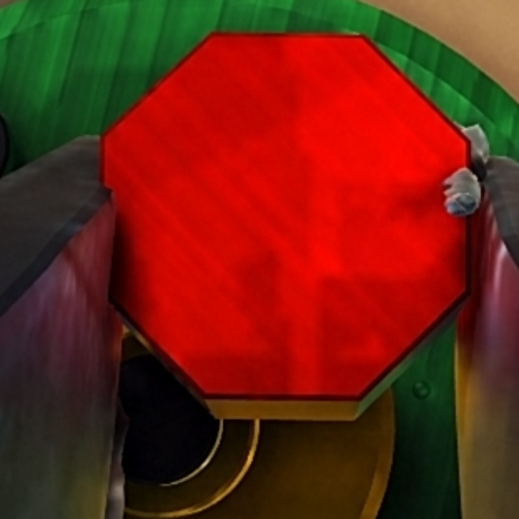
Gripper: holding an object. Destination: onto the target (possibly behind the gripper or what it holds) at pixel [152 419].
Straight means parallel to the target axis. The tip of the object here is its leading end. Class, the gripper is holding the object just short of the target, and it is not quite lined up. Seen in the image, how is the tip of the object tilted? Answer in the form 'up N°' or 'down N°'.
down 2°
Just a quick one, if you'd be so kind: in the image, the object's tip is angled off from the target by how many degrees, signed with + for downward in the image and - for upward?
+2°
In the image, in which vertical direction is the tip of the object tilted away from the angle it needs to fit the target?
Down
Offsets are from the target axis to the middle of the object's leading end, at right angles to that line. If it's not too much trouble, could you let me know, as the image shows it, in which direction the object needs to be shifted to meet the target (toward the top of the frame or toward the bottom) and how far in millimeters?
Toward the bottom of the frame, 9.9 mm
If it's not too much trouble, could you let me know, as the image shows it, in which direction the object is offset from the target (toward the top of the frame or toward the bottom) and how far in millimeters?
Toward the top of the frame, 9.9 mm
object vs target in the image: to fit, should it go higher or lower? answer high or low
low
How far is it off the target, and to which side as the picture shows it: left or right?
8.1 mm to the right
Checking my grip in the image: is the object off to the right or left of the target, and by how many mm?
Right, 8.1 mm
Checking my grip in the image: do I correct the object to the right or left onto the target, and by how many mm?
Left, 8.1 mm
